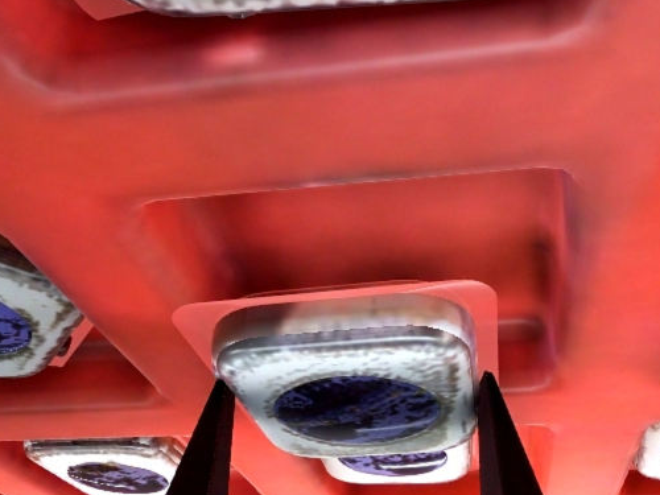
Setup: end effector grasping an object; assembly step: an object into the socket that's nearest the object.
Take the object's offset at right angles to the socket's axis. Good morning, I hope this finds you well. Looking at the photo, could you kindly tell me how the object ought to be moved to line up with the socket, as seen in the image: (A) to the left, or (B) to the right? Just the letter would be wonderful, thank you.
B
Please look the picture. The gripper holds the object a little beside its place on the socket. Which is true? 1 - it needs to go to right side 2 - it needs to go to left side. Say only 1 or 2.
1
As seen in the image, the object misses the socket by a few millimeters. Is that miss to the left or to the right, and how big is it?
To the left, 3.3 mm
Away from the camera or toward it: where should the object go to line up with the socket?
Toward it
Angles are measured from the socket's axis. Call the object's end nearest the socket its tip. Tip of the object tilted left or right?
Left
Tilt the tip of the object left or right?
Right
